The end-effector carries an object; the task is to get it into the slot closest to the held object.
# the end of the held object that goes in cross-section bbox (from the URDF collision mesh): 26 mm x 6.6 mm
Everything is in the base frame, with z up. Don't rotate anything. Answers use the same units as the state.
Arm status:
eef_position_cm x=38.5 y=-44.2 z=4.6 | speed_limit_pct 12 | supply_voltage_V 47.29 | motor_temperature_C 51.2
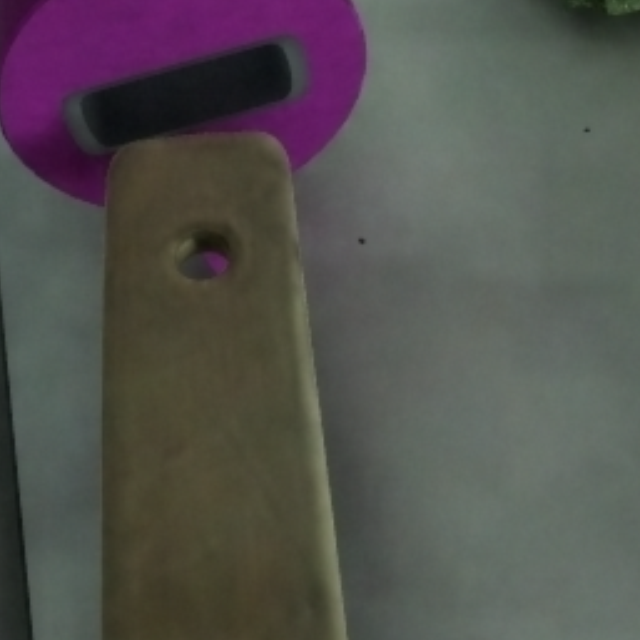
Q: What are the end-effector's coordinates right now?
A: x=38.5 y=-44.2 z=4.6
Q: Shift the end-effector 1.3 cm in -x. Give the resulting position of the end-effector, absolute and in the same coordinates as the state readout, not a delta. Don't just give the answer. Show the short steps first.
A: Now at x=38.5 y=-44.2 z=4.6
Move by x=-1.3 y=0.0 z=0.0
x: 38.5 - 1.3 = 37.2
y: -44.2 + 0.0 = -44.2
z: 4.6 + 0.0 = 4.6
=> x=37.2 y=-44.2 z=4.6
